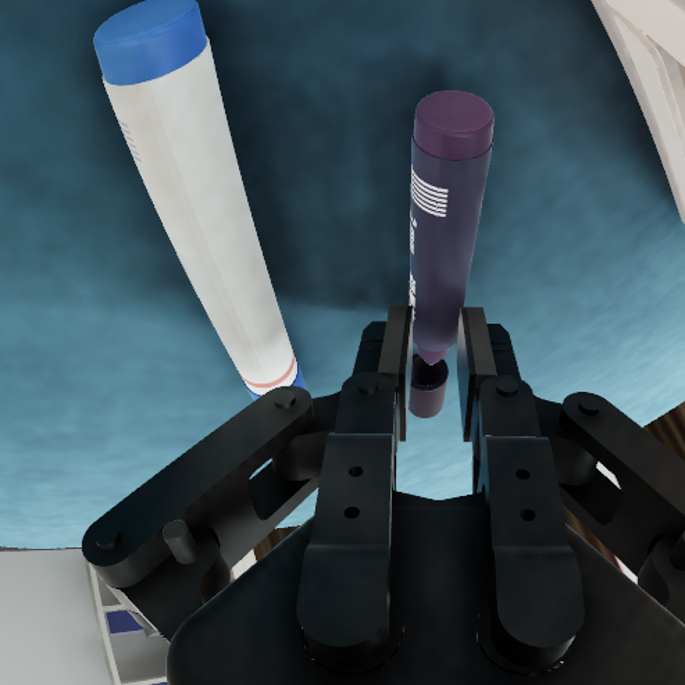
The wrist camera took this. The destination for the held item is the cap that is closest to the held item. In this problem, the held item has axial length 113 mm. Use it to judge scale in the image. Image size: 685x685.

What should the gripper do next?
It's lined up and straight, so slide it straight in.
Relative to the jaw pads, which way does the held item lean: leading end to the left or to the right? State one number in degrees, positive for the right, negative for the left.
-1
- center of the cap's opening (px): x=426, y=370
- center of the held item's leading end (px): x=430, y=363
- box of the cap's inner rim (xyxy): [410, 356, 442, 385]
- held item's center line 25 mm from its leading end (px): x=433, y=330
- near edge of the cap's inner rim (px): x=425, y=385
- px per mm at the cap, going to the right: 2.5
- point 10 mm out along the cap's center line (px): x=426, y=359
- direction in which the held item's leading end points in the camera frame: [-0.04, 0.45, 0.89]
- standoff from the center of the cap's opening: 8 mm
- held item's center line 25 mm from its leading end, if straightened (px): x=432, y=330
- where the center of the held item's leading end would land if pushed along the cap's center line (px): x=430, y=371
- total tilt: 1°
